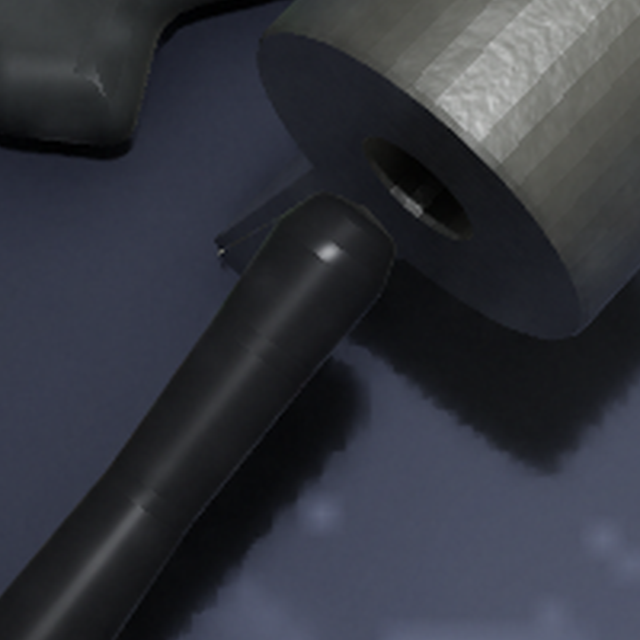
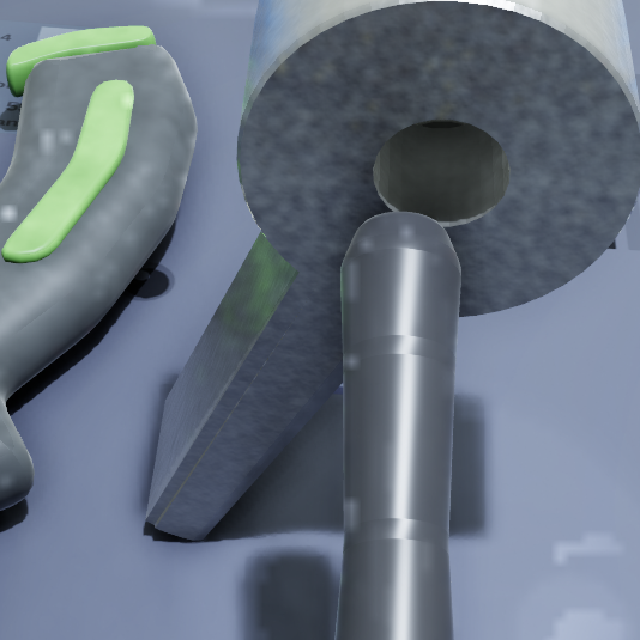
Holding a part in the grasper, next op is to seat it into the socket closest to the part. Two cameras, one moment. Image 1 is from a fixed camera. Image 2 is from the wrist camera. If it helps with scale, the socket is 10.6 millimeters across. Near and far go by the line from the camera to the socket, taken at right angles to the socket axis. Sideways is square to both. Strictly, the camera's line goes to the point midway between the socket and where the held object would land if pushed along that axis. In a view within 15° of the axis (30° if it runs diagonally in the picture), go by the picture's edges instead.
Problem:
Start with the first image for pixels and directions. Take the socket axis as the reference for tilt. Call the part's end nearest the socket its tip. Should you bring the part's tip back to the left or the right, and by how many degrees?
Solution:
The right, 6°
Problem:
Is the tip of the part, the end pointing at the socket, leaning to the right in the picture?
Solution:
No
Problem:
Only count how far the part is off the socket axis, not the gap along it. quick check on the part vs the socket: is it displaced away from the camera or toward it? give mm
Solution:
away from the camera, 4 mm
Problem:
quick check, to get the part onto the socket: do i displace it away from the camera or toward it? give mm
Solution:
toward the camera, 4 mm
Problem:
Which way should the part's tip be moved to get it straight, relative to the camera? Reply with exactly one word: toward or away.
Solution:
away
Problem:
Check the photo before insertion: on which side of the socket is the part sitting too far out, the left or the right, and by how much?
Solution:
The left, 2 mm
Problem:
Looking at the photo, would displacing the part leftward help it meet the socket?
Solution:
No
